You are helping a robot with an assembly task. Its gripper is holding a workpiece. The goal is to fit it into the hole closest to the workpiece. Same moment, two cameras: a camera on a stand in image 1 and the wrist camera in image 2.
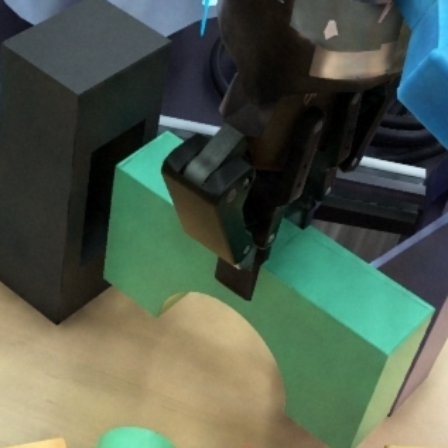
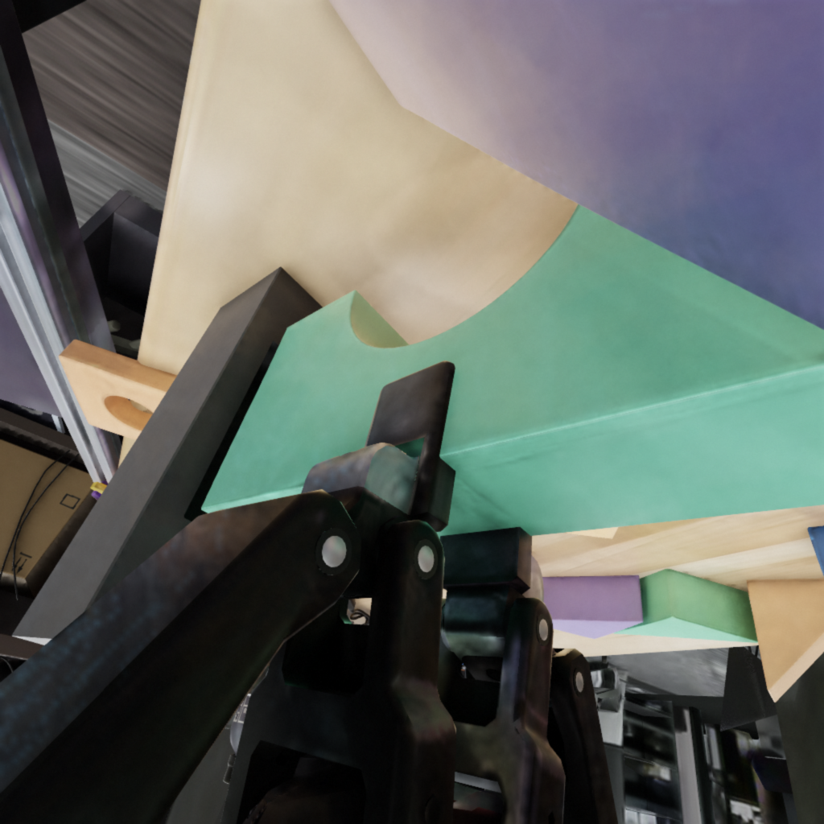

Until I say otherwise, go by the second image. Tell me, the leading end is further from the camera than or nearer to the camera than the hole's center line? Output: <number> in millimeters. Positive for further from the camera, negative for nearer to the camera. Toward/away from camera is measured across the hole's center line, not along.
-1.9

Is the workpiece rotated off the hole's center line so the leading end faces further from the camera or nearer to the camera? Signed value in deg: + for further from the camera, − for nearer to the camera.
0

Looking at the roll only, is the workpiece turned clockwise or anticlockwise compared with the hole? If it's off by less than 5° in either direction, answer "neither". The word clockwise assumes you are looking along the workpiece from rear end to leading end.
neither
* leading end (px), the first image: [133, 206]
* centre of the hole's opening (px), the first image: [111, 195]
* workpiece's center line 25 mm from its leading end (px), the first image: [172, 233]
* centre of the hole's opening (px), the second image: [275, 445]
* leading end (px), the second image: [290, 434]
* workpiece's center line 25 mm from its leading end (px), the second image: [338, 418]
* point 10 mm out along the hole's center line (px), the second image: [292, 439]
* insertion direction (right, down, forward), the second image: [-0.78, 0.25, 0.58]
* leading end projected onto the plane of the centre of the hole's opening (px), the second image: [269, 442]
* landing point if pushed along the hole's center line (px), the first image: [115, 193]
